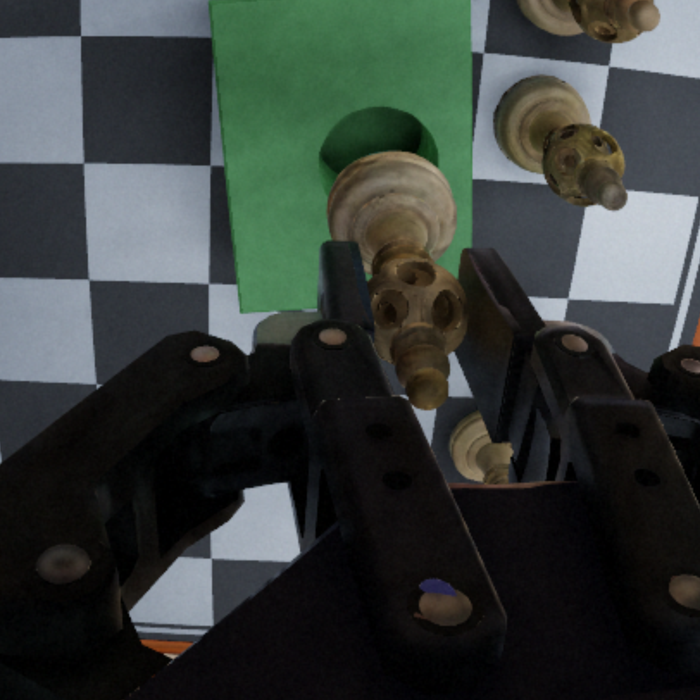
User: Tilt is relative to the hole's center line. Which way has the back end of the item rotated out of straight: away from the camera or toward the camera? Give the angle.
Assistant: Away from the camera, 8°
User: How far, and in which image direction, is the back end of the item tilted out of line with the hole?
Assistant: 3° to the left
